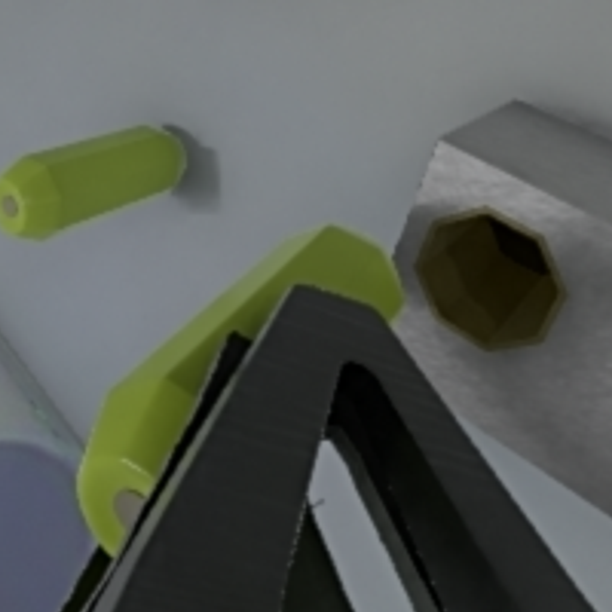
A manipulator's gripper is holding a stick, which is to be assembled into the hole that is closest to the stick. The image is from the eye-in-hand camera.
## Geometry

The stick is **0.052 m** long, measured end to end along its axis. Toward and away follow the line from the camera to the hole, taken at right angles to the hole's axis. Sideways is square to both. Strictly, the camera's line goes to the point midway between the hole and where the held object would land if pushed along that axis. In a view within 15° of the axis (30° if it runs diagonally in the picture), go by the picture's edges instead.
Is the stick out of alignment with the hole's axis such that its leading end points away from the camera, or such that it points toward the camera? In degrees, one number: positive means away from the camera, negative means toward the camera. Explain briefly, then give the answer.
If it were straight, the stick would be seen about 36° from end-on
It's seen about 35° from end-on
Its tail end leans 36 - 35 = 1° toward the camera, so its leading end points away from the camera
Final answer: 1
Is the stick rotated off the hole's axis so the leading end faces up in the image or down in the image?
up
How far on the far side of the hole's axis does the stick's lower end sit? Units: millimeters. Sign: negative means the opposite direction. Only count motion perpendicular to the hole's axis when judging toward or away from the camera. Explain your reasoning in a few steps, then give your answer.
Leading end at [354, 269], hole at [486, 280]
Gap along the axis ≈ 15.5 mm
Pushed straight in, it lands at [400, 237]
Its miss has a component of 36.7 px away from the camera
Scale that way ≈ 5.45 px/mm
Offset = 36.7 / 5.45 = 6.7 mm
Final answer: 6.7
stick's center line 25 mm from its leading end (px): [274, 358]
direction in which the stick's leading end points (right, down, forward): [0.48, -0.28, 0.83]
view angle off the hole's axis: 29°
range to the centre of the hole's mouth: 12.1 cm
